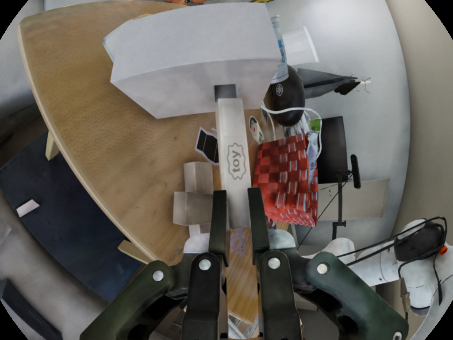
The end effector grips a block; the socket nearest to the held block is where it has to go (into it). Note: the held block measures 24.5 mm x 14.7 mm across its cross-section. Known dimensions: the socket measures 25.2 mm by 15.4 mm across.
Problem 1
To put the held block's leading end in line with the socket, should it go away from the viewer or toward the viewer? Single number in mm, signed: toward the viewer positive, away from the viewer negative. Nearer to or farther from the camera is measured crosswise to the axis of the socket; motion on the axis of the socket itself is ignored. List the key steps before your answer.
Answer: Leading end at [227, 105], socket at [225, 93]
Gap along the axis ≈ 7.2 mm
Pushed straight in, it lands at [226, 95]
Its miss has a component of 2.0 px away from the viewer
Scale that way ≈ 0.65 px/mm
Offset = 2.0 / 0.65 = 3.1 mm
So: 3.1
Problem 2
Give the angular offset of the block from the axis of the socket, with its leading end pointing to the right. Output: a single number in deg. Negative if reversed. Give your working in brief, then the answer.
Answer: Leading end at [227, 105]
50 mm back along its center line: [234, 183]
If it were straight, that would be at [234, 183]
The difference has a component of 0.6 px to the right
At about 1.64 px/mm, that's 0.6 / 1.64 = 0.4 mm
Its back end leans asin(0.4 / 50) = 0° that way
So: 0
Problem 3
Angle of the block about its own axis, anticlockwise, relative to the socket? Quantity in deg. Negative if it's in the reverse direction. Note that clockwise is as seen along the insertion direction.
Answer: -8
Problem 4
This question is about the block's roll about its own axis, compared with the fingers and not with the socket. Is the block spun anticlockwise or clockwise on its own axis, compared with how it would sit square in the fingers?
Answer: clockwise
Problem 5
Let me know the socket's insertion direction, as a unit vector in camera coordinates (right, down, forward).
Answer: [-0.08, -1.00, 0.03]
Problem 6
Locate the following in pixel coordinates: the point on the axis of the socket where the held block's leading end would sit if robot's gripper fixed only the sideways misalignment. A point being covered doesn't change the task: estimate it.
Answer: [226, 103]
